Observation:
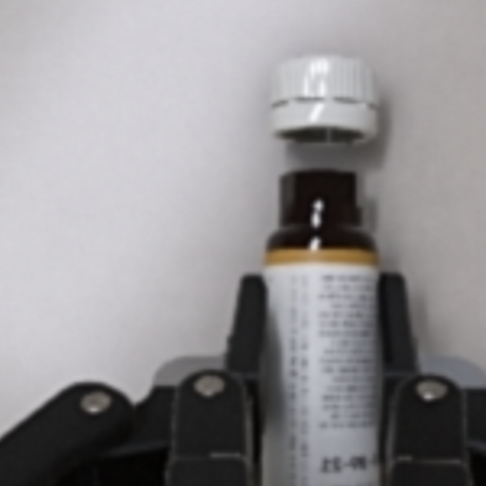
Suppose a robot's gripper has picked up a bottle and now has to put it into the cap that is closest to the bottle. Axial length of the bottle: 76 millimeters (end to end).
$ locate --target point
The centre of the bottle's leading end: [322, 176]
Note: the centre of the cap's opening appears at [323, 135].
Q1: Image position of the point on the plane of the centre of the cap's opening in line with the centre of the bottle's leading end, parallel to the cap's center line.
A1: [322, 135]
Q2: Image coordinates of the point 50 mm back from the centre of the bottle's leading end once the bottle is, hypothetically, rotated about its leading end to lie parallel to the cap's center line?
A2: [319, 415]
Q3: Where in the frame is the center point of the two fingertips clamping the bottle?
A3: [322, 313]
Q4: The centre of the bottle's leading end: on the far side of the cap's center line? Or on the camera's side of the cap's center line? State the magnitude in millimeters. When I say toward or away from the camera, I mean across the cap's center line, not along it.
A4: Can't tell exactly from this view: probably between 8.0 mm to the camera's side and 7.0 mm to the far side. A closer look or another angle would help.
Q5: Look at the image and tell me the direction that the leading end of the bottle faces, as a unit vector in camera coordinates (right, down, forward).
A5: [0.00, -0.99, 0.17]
